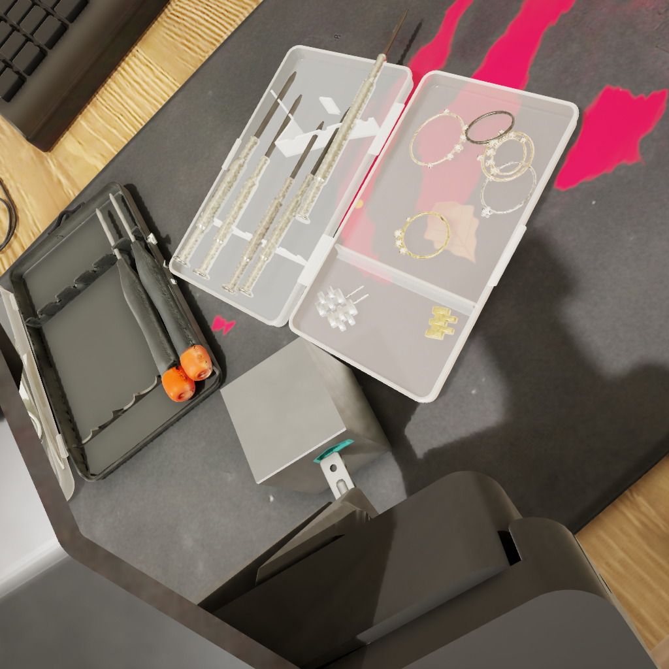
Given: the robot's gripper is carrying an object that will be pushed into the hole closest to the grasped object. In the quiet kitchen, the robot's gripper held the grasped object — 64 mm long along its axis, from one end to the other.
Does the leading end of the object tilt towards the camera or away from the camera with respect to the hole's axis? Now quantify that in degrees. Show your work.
If it were straight, the object would be seen about 72° from end-on
It's seen about 72° from end-on
Its tail end leans 72 - 72 = 0°
Answer: 0°
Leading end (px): (328, 455)
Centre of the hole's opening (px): (332, 450)
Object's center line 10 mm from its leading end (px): (342, 486)
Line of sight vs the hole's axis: 72°
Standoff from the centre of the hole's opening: 1.4 mm
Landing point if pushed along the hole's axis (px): (326, 451)
